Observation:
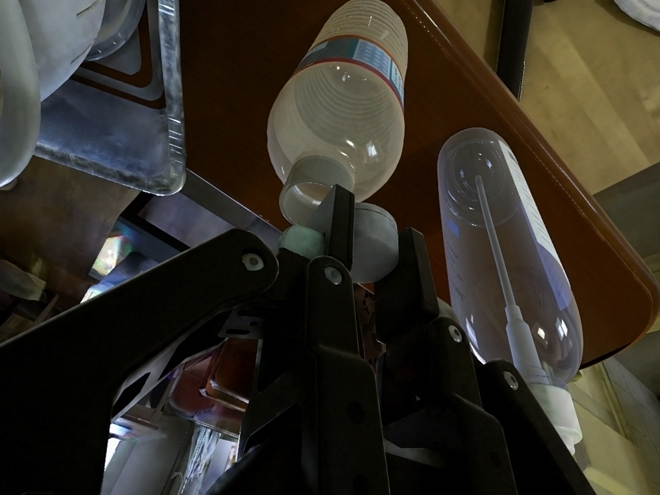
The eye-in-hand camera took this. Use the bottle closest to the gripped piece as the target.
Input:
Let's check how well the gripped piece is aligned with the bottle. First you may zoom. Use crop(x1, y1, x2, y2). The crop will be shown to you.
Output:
crop(250, 130, 510, 390)
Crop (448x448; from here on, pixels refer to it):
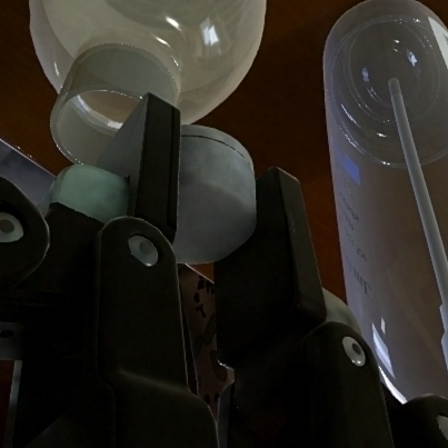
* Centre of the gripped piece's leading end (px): [190, 172]
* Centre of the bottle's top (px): [108, 135]
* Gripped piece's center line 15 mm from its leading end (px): [187, 225]
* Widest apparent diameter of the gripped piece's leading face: 125 px
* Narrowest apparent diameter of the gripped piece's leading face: 91 px
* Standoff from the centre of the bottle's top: 3.2 mm
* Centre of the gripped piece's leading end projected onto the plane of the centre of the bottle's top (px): [191, 162]
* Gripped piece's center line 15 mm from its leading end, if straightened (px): [182, 224]
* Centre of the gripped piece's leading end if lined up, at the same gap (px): [105, 145]
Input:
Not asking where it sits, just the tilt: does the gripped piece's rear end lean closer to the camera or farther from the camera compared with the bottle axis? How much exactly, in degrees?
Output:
Closer, 1°
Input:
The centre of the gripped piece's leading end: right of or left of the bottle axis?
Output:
Right
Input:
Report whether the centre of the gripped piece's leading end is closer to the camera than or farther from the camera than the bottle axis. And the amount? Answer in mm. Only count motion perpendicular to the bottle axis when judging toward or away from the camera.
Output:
Farther, 2.2 mm
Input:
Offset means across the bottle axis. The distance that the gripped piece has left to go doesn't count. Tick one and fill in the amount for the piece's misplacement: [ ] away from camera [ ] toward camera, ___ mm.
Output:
Away from camera, 2.2 mm
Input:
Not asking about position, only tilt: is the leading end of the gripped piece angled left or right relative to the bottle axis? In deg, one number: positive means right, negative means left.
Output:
-4
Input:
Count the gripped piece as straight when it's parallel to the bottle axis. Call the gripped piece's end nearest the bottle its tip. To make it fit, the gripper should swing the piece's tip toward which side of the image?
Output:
Right
